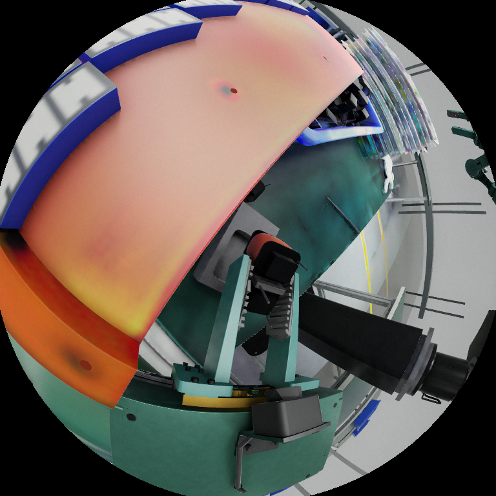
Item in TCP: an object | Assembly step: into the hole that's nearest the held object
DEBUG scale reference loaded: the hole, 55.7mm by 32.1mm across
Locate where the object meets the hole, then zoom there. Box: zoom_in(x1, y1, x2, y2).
zoom_in(190, 160, 360, 330)
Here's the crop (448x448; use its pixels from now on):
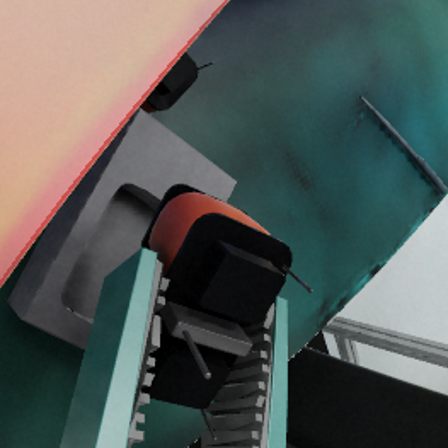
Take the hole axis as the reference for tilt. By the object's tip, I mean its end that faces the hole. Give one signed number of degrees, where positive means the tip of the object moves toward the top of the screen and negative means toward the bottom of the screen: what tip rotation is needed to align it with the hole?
-19
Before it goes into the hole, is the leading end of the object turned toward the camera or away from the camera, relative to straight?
away
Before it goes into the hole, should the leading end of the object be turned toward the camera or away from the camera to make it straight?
toward
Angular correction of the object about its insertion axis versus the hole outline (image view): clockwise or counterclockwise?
clockwise
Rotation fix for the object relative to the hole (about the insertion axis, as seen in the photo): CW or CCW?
CW
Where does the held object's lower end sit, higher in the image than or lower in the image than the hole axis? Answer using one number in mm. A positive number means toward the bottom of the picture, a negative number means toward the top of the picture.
-0.1
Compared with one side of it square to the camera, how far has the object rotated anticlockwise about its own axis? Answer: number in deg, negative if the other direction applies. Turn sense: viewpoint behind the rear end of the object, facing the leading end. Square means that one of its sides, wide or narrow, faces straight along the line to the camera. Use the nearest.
35
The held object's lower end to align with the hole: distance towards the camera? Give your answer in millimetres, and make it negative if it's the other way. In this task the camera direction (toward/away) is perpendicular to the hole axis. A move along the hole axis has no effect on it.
-0.1
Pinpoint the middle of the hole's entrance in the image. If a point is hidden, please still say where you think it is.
(122,258)
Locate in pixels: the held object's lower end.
(175,273)
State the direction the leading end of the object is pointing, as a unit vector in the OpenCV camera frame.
[-0.21, -0.34, 0.92]
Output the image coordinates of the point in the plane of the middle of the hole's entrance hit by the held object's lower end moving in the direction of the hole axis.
(122,257)
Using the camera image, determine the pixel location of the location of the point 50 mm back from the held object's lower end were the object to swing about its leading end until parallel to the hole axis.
(288,305)
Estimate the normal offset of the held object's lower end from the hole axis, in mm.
0.1 mm
